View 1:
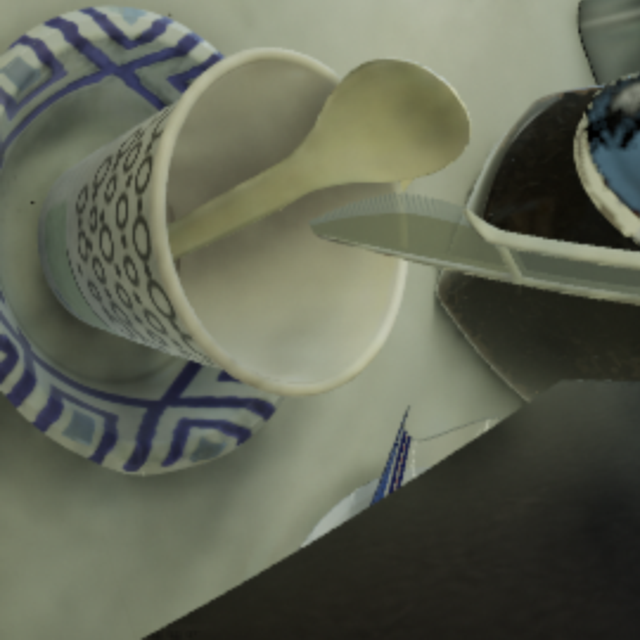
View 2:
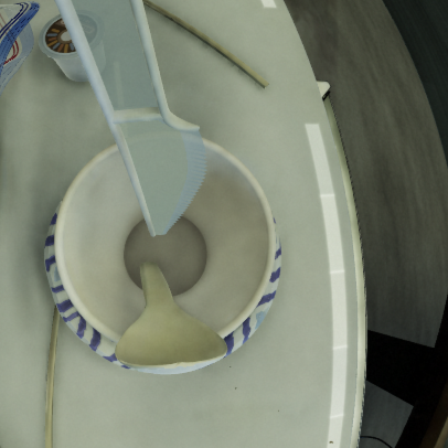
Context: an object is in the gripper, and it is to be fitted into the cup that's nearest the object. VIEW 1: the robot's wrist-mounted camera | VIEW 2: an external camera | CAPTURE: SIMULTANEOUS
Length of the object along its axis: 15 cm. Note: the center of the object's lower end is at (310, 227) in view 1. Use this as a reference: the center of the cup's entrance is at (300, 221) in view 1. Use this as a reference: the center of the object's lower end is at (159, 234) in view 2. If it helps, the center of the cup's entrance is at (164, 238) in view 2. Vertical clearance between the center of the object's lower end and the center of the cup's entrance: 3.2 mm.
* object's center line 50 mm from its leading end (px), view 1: (447, 258)
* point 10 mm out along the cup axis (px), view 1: (326, 217)
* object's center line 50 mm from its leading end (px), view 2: (136, 163)
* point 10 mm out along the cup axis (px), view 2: (164, 235)
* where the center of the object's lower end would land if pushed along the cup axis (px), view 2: (160, 235)
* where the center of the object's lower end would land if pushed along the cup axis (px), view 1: (302, 228)
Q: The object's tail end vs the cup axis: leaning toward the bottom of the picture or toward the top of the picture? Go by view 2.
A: up
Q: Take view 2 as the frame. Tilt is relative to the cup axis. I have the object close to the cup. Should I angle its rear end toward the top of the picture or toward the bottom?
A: Bottom
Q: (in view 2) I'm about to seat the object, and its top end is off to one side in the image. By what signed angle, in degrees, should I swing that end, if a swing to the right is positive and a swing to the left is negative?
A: 5°
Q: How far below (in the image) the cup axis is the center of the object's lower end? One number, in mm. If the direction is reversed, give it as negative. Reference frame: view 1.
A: 2
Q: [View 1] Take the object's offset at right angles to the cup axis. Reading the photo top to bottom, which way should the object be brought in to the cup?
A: Toward the top
